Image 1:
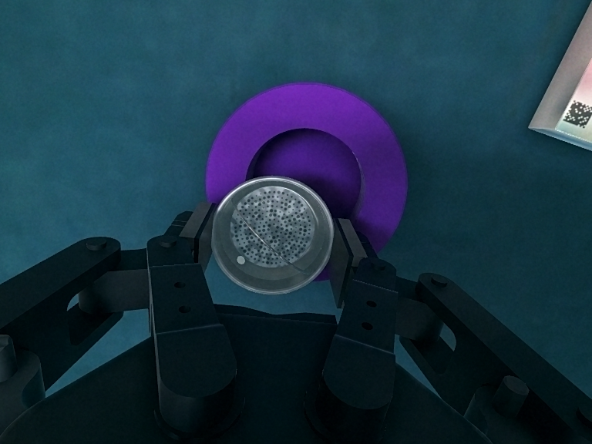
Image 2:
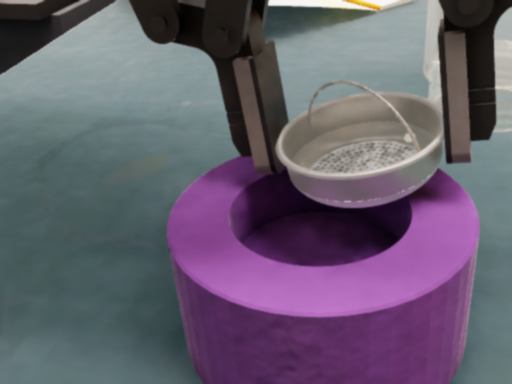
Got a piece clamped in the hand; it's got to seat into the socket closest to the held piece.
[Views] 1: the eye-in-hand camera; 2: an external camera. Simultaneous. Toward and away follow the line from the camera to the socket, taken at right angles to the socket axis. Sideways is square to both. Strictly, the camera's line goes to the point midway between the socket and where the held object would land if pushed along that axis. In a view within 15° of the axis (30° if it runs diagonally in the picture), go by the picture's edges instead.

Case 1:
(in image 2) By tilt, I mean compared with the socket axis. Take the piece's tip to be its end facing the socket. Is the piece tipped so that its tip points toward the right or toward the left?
Its tip points toward the right.

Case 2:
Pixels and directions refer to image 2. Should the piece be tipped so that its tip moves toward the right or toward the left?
Its tip should move toward the left.

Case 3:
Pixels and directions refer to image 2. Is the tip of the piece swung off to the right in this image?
Yes.

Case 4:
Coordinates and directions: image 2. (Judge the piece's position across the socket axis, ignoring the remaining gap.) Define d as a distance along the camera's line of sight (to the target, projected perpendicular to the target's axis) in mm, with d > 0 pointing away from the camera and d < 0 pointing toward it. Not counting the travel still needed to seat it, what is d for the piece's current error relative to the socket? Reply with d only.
16.9

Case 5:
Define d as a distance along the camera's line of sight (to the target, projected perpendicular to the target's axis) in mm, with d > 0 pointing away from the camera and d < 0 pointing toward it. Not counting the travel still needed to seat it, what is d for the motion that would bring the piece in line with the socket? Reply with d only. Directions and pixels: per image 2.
-16.9

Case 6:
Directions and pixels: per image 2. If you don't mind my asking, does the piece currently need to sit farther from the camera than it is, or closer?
closer

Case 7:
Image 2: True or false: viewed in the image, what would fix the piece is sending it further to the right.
False

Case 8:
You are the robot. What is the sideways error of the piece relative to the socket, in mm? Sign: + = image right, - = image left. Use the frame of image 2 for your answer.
+14.3 mm
